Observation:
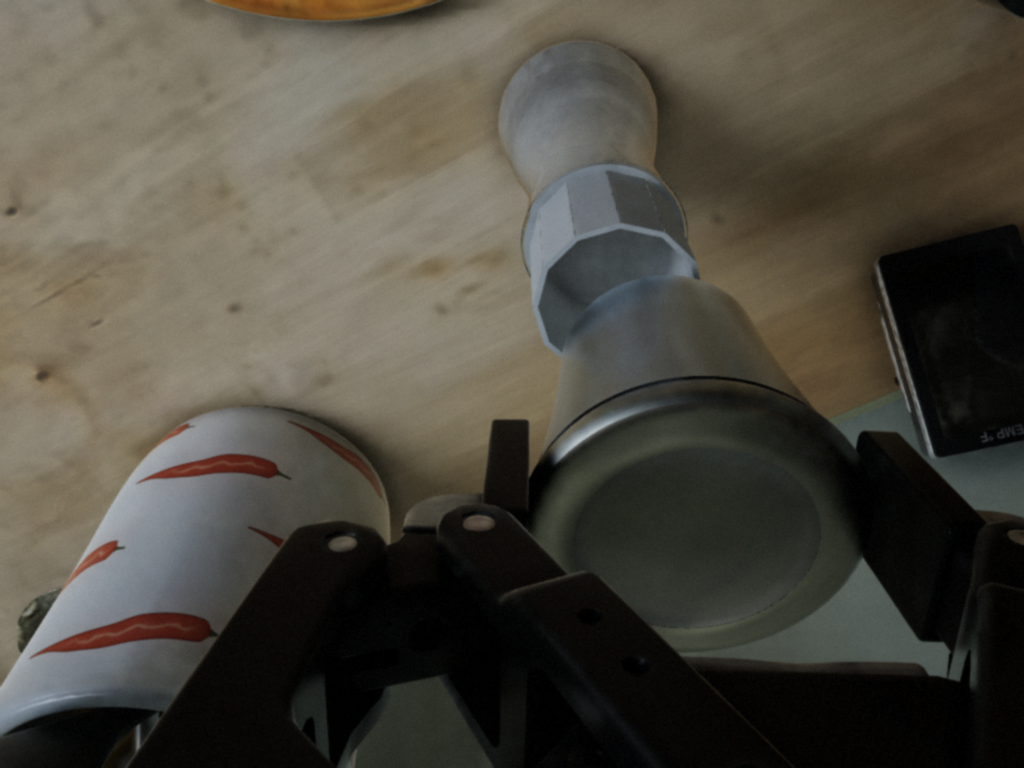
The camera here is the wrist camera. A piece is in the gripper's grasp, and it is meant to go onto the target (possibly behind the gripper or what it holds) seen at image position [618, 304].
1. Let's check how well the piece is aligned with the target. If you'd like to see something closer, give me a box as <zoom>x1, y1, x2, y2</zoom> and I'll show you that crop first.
<zoom>440, 100, 970, 630</zoom>
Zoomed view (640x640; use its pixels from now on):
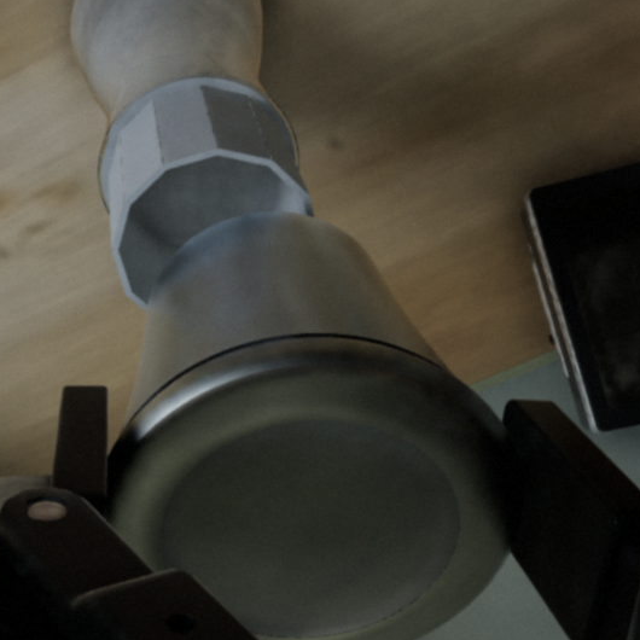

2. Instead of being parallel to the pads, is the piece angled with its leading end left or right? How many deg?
right, 1 deg

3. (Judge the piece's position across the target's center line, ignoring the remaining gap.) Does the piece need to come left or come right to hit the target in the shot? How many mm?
Left, 6.1 mm

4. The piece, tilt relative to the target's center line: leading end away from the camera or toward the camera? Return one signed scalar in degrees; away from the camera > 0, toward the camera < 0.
-1

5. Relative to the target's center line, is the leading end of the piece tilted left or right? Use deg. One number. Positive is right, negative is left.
3

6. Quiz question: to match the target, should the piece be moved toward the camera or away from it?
Toward it

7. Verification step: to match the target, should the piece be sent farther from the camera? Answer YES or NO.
NO

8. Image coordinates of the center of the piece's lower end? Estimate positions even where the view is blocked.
[265, 317]

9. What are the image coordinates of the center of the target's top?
[215, 247]

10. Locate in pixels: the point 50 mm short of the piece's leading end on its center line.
[296, 480]

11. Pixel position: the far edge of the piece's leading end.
[288, 409]

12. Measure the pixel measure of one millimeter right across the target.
4.9

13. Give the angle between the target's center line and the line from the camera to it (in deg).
27 deg

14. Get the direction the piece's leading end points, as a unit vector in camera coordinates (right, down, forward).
[0.04, -0.55, 0.84]

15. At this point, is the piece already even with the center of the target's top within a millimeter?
no

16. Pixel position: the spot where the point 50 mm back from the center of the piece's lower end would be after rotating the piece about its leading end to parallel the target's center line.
[309, 473]

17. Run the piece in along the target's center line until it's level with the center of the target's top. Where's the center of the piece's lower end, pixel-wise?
[258, 294]

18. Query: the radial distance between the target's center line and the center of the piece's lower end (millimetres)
14.7 mm
